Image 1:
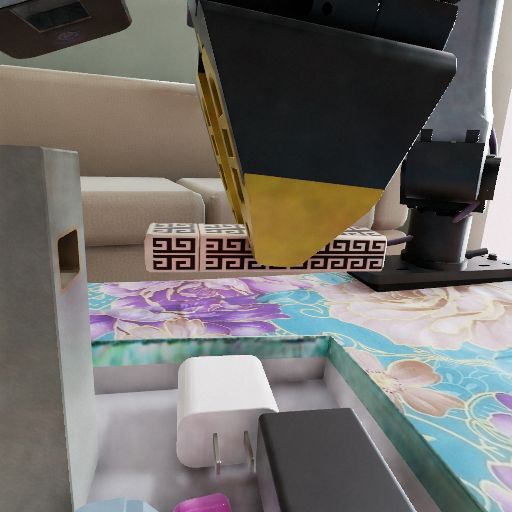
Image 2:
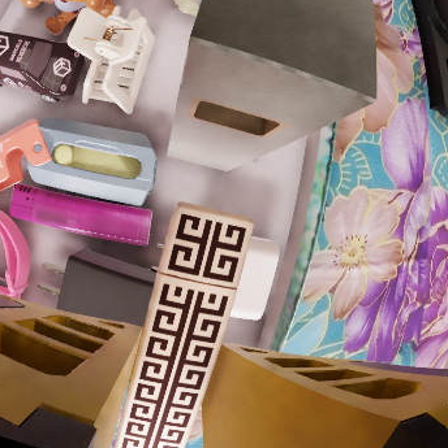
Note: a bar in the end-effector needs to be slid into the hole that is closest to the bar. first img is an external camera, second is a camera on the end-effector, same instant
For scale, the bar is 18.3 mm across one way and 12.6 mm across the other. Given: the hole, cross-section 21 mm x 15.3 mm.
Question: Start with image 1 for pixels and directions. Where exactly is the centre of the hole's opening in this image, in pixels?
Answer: (69, 257)

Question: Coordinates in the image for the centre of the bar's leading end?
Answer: (146, 246)

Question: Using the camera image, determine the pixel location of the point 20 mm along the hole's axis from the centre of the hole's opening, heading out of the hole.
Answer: (135, 257)

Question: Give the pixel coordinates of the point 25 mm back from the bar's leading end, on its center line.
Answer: (223, 246)

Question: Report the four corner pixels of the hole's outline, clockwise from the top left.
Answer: (57, 240), (76, 228), (80, 271), (61, 291)

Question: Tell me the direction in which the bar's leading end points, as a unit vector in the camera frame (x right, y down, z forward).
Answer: [-0.98, 0.00, -0.19]

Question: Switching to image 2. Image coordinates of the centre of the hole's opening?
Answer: (234, 120)

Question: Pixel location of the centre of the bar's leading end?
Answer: (214, 209)

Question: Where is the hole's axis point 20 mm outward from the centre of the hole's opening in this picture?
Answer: (217, 194)

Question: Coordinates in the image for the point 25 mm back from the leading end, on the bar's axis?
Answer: (189, 307)

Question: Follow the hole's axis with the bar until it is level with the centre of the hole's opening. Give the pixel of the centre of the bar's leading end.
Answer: (236, 115)

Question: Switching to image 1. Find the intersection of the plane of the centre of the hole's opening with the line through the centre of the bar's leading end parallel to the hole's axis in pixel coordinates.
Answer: (68, 246)

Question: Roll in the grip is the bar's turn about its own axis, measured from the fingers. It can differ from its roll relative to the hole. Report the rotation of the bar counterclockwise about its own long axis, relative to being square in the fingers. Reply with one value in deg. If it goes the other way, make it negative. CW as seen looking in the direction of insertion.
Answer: +1

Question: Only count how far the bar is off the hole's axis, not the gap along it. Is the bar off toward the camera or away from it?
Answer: toward

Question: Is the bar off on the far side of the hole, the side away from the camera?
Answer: No

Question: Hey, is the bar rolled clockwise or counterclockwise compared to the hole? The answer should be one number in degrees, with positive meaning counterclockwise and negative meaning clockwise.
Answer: +3

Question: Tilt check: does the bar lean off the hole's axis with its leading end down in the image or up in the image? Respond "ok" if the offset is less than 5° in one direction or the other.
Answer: ok

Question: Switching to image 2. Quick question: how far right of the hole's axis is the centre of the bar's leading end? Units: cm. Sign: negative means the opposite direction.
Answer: +0.01
